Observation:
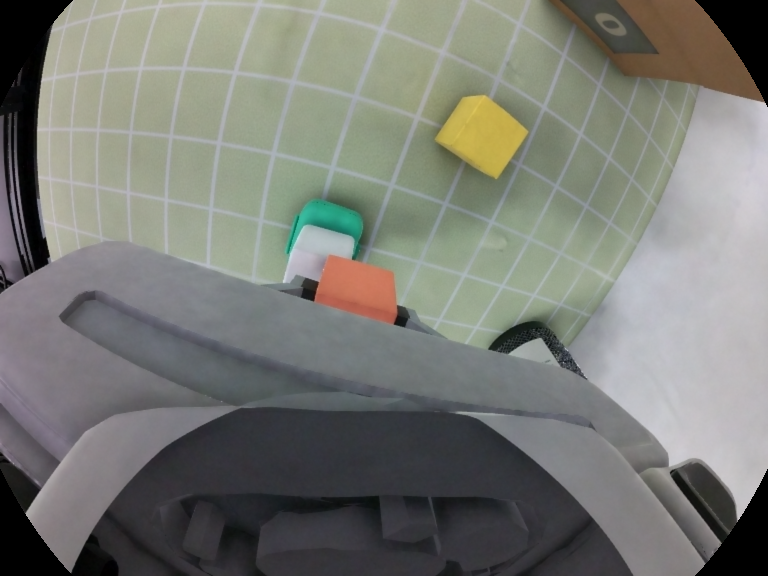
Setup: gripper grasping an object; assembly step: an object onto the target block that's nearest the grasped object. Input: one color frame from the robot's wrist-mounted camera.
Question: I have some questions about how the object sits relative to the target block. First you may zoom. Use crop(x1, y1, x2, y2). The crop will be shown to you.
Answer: crop(280, 130, 550, 400)
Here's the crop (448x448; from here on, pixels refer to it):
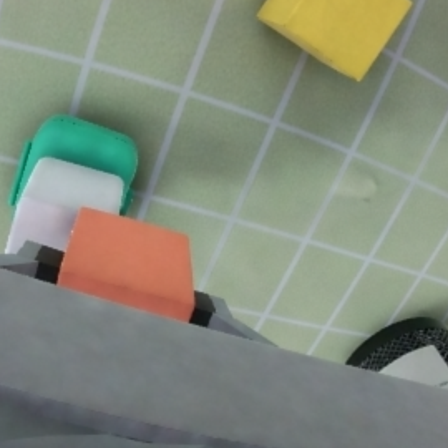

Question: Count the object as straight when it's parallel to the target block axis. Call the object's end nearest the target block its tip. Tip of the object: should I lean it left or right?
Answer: Left.

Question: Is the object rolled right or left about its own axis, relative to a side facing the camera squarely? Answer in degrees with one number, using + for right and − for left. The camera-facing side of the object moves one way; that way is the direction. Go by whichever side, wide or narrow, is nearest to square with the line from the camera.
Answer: +5

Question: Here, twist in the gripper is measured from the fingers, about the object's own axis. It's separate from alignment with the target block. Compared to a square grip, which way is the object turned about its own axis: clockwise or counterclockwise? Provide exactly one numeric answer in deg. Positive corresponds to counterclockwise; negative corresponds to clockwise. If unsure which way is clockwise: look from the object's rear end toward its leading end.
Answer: +4

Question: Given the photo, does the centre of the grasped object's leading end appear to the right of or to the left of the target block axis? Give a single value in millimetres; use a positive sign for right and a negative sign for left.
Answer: +22

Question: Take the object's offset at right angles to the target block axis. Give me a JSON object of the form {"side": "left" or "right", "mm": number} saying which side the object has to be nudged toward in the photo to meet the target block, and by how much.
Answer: {"side": "left", "mm": 22}

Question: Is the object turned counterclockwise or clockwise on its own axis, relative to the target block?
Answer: Counterclockwise

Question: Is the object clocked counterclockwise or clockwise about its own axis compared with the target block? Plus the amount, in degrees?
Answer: Counterclockwise, 4°

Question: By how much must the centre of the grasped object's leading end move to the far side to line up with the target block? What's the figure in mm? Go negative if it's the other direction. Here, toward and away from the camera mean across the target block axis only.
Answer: 0

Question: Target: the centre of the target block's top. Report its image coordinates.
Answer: [56, 250]

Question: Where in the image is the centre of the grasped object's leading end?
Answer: [122, 266]

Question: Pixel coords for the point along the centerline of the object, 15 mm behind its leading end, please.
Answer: [117, 294]

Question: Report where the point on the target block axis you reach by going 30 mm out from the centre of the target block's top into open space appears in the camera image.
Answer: [44, 308]

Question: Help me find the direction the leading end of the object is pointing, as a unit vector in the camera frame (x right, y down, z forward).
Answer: [0.01, -0.55, 0.84]

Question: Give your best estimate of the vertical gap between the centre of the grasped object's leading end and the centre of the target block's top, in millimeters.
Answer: 4 mm

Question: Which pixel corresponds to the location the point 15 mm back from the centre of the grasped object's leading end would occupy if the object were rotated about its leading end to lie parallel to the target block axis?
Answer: [122, 294]

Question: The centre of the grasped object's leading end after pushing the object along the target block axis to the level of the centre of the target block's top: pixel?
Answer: [122, 258]
